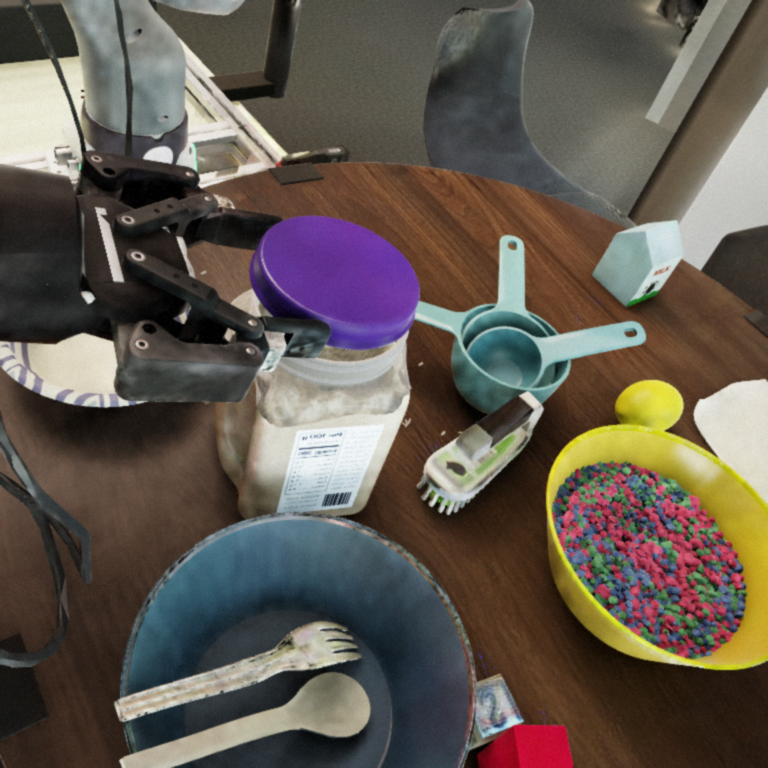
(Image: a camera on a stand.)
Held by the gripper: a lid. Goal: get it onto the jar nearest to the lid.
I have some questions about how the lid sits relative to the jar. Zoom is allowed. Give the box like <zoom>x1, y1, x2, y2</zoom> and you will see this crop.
<zoom>190, 100, 510, 420</zoom>
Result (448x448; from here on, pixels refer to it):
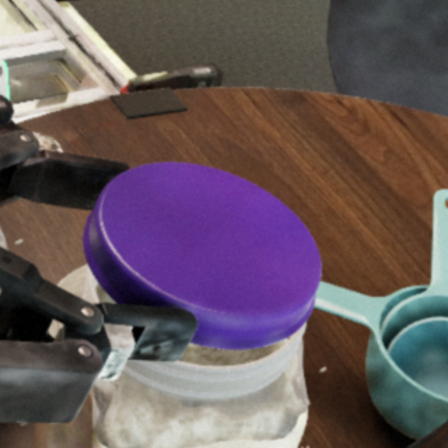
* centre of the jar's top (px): (200, 287)
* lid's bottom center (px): (202, 262)
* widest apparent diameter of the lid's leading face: 242 px
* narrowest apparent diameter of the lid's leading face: 148 px
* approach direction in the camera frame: [-0.24, 0.64, 0.73]
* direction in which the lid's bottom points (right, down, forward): [-0.32, 0.65, 0.69]
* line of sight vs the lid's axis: 52°
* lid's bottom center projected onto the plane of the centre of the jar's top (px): (198, 277)

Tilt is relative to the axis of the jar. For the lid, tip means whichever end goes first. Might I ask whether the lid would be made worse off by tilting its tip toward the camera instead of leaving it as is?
Yes

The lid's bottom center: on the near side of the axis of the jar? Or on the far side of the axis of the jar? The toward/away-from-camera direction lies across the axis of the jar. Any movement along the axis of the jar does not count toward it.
far side

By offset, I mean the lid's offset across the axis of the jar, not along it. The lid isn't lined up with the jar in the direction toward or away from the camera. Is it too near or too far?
Too far

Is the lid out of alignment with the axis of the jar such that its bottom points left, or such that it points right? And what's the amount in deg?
5° left

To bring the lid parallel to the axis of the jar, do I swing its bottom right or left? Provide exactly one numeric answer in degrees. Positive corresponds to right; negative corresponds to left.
5
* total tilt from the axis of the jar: 6°
